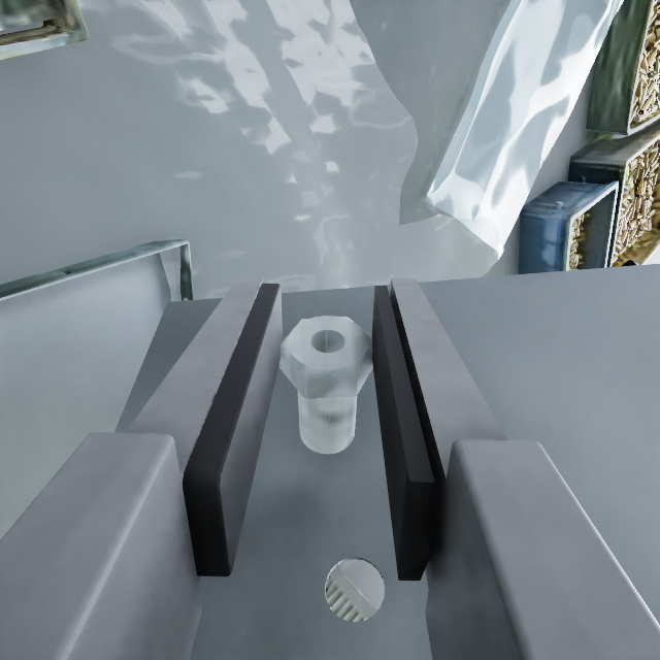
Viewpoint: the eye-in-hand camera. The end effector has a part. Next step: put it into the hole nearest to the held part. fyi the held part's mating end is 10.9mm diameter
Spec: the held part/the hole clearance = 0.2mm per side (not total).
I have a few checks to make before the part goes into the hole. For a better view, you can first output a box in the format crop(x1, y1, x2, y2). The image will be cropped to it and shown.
crop(160, 280, 540, 660)
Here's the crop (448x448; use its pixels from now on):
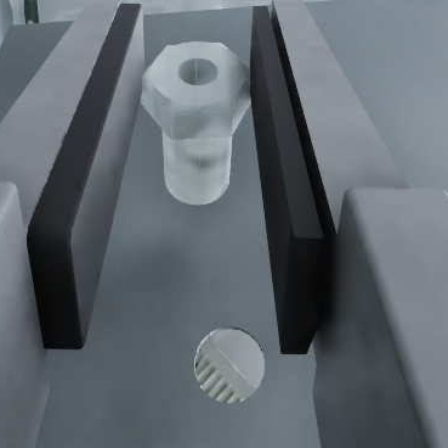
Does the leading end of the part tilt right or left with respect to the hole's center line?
left
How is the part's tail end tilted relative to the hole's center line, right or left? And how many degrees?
right, 7°
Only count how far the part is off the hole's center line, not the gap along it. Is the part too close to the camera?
No.
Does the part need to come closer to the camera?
Yes.
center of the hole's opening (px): (229, 363)
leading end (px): (197, 180)
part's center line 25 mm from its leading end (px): (197, 71)
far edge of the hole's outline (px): (222, 327)
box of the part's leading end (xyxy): [164, 154, 229, 207]
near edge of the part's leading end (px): (202, 207)
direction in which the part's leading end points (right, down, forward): [-0.01, 0.76, 0.65]
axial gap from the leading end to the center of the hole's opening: 16.9 mm
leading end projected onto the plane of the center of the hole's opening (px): (207, 231)
